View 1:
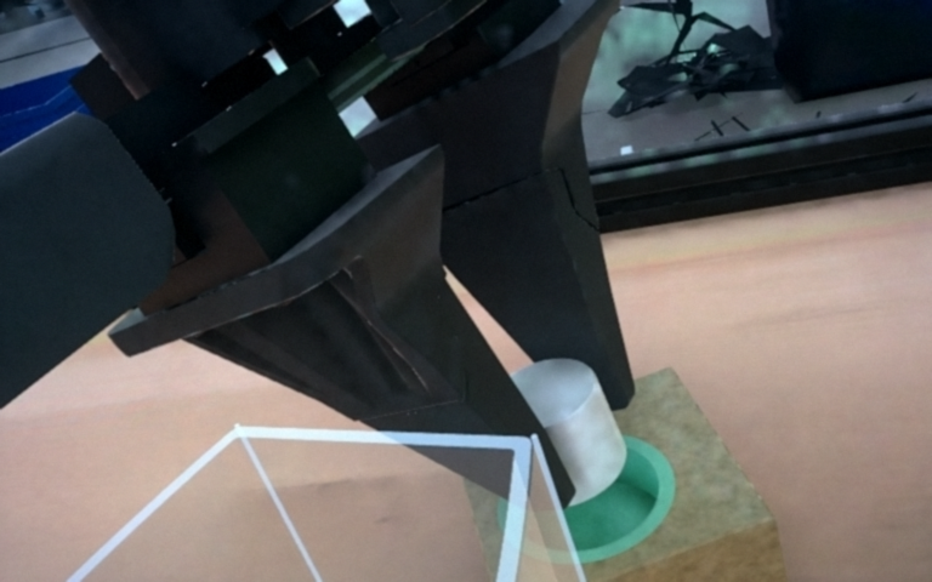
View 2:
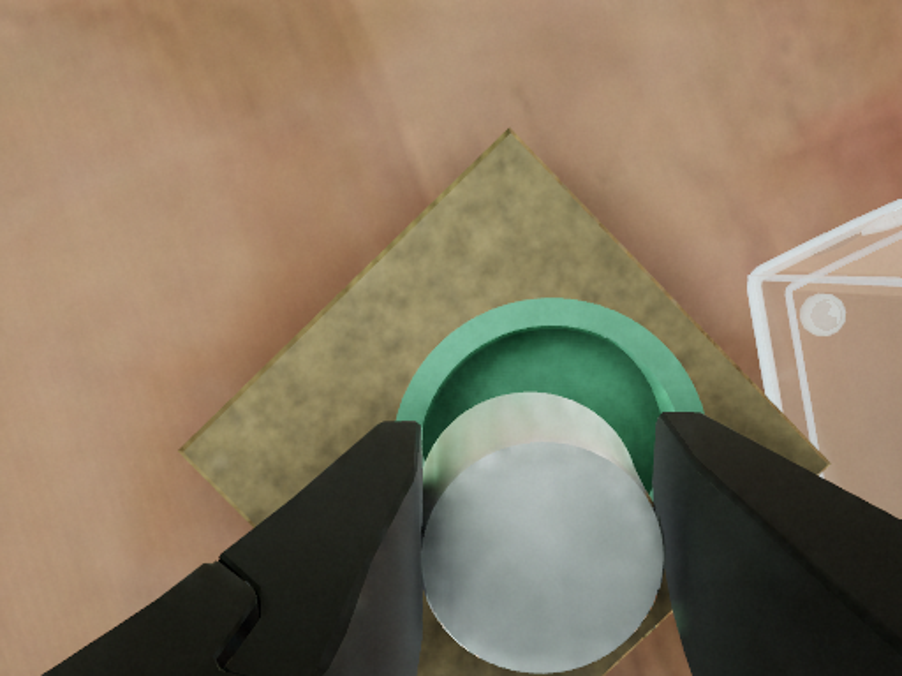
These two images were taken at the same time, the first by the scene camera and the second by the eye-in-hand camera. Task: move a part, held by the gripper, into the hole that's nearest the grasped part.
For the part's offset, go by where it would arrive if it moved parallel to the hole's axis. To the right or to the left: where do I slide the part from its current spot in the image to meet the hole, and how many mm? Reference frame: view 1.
To the right, 1.1 mm
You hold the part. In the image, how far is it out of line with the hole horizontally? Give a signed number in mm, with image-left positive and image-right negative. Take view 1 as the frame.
+1.1 mm
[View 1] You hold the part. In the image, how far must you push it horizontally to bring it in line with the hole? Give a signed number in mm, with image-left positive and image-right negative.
-1.1 mm
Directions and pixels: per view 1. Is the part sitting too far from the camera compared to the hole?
Yes
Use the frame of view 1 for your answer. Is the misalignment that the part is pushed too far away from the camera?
Yes
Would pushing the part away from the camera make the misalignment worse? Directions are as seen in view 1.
Yes
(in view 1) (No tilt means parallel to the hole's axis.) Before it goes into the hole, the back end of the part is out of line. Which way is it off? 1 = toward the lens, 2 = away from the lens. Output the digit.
2
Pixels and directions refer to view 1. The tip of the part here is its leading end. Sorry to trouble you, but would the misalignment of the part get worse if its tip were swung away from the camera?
No
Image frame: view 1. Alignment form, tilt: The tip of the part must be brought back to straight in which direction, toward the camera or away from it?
The tip must be brought back 3° away from the camera.
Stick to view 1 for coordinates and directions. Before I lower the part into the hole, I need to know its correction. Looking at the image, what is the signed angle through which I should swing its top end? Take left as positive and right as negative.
-4°
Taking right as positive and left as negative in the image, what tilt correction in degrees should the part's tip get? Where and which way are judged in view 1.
-4°
